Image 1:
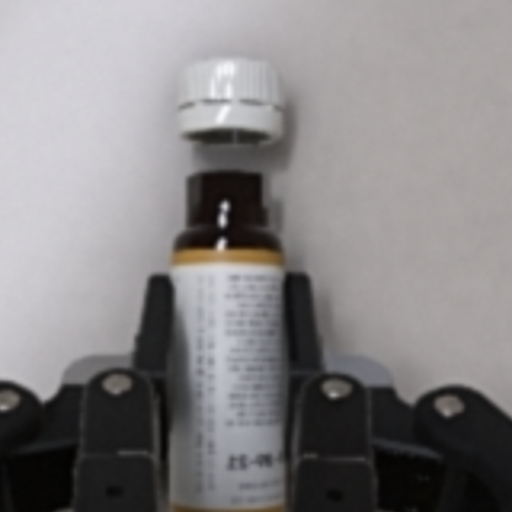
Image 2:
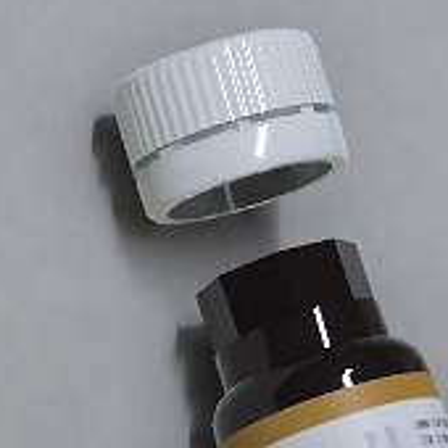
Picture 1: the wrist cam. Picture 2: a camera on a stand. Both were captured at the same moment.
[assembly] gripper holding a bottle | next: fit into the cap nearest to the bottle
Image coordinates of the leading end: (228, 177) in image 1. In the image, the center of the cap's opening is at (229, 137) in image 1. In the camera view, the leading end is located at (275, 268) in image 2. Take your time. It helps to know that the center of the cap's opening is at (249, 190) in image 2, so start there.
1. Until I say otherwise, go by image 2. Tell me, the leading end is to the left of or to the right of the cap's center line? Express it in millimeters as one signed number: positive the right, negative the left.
0.1

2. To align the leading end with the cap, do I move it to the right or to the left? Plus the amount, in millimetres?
0.1 mm left

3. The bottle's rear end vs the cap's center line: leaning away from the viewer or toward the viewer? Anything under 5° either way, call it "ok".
ok

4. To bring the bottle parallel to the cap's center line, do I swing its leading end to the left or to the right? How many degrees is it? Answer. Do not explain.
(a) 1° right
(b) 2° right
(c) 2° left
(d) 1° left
b

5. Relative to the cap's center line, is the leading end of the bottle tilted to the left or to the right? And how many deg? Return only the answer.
2° left

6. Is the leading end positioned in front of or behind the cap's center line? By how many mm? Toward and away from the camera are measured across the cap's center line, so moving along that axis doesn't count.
0.3 mm in front
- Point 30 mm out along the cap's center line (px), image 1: (228, 277)
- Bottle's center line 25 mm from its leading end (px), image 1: (228, 295)
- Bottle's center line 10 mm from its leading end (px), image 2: (305, 356)
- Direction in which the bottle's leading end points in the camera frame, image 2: [-0.32, -0.92, 0.23]
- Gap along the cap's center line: 8.9 mm
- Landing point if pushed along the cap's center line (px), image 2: (250, 189)
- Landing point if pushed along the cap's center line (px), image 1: (229, 136)
